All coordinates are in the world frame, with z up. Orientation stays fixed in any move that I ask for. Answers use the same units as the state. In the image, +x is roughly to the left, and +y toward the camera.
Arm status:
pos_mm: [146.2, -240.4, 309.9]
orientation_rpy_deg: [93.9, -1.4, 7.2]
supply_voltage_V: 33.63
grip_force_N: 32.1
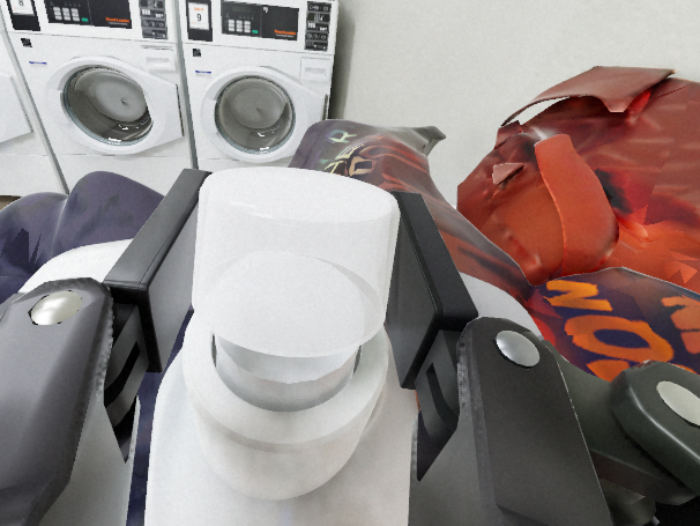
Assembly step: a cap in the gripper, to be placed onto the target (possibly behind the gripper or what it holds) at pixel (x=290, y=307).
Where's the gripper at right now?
[146.2, -240.4, 309.9]

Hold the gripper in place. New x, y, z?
[146.2, -240.4, 309.9]

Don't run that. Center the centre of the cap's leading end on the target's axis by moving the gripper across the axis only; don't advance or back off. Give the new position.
[146.4, -243.5, 309.9]
